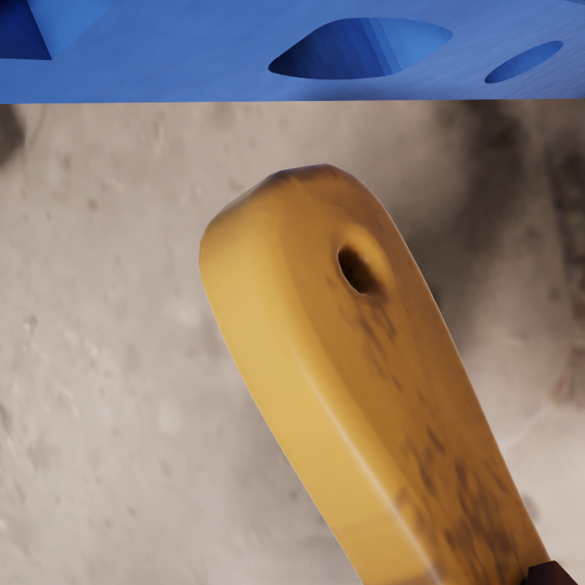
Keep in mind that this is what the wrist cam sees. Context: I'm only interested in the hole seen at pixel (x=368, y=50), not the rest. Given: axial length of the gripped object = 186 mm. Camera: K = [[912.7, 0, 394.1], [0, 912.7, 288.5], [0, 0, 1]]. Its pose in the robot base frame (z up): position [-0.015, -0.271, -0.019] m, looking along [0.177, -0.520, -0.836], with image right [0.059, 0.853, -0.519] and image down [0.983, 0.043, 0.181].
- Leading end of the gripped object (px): (272, 185)
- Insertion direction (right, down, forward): [-0.40, -0.91, 0.05]
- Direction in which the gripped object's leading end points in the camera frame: [-0.44, -0.89, 0.05]
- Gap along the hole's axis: 14.4 mm
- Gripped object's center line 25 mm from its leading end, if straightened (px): (340, 340)
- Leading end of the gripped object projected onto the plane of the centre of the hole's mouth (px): (233, 97)
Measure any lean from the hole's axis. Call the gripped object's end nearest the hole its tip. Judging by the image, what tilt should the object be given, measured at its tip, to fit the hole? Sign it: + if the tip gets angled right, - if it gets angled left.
2.6°
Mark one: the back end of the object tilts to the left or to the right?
right
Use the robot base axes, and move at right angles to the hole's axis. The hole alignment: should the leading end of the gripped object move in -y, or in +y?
+y
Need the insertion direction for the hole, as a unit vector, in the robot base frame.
[-0.91, -0.41, 0.00]
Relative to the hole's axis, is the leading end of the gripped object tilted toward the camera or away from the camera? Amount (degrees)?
0.4° toward
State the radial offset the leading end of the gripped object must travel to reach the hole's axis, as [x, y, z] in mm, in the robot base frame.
[-6.1, 13.5, -16.7]
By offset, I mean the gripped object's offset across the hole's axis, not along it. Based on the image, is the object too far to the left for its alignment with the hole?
Yes
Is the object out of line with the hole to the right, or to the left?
left
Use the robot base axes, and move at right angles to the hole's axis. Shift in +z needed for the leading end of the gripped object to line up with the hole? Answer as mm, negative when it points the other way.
-16.7
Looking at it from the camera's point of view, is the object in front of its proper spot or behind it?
front
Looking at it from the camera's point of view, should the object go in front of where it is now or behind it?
behind
